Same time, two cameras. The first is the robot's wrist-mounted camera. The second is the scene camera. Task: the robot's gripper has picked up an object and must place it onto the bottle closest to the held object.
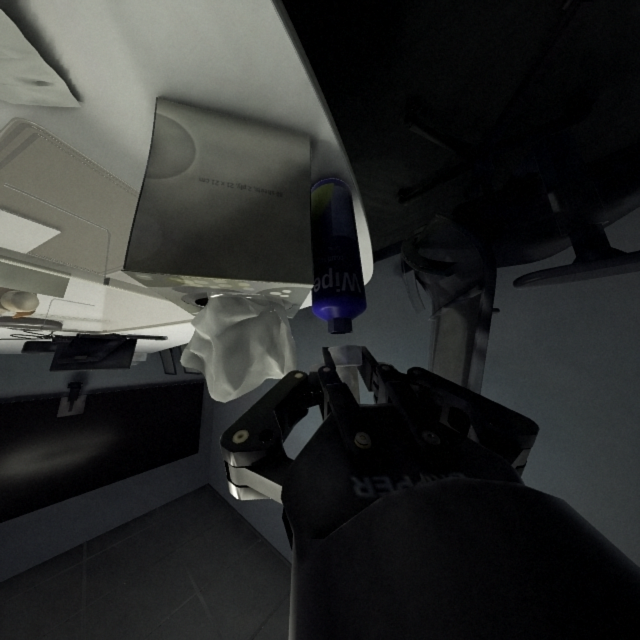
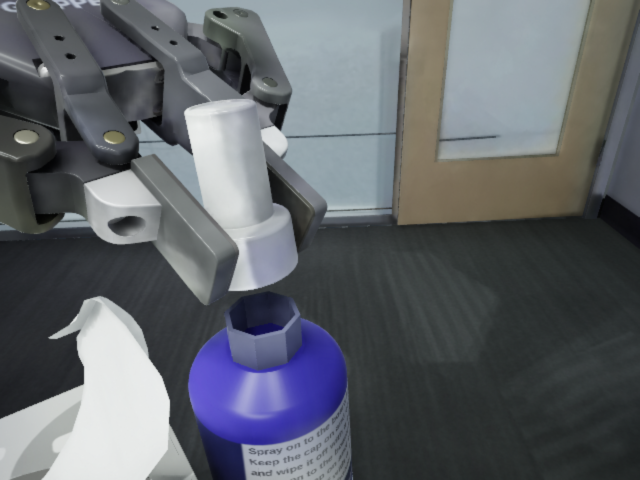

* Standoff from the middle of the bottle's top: 14.1 mm
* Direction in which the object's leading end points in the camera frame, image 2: [0.10, 0.90, 0.43]
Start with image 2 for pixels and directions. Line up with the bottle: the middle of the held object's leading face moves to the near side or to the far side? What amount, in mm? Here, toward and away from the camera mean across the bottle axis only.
5.2 mm to the near side
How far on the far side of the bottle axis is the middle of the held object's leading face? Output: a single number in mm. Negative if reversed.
5.2
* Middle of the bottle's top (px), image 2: x=262, y=313
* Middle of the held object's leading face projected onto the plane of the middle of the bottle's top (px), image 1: x=343, y=331
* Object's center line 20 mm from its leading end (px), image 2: x=238, y=202
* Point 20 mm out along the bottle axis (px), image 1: x=342, y=354
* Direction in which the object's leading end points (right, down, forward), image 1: [-0.04, -0.96, 0.29]
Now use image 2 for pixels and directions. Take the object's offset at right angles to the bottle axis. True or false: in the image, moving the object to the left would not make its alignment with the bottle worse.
False
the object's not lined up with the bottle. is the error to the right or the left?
to the left
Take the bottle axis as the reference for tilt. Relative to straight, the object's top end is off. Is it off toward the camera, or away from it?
away
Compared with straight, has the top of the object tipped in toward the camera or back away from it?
It has tipped 4 degrees back away from the camera.
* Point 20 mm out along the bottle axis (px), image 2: x=255, y=256
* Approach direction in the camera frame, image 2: [0.03, 0.88, 0.48]
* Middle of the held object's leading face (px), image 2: x=250, y=265
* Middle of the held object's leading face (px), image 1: x=344, y=347
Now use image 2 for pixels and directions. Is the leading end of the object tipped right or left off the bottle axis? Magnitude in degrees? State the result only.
3° right
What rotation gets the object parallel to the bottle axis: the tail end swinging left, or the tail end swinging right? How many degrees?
3° right
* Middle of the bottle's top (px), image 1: x=340, y=332
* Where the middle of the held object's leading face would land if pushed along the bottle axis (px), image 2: x=254, y=304
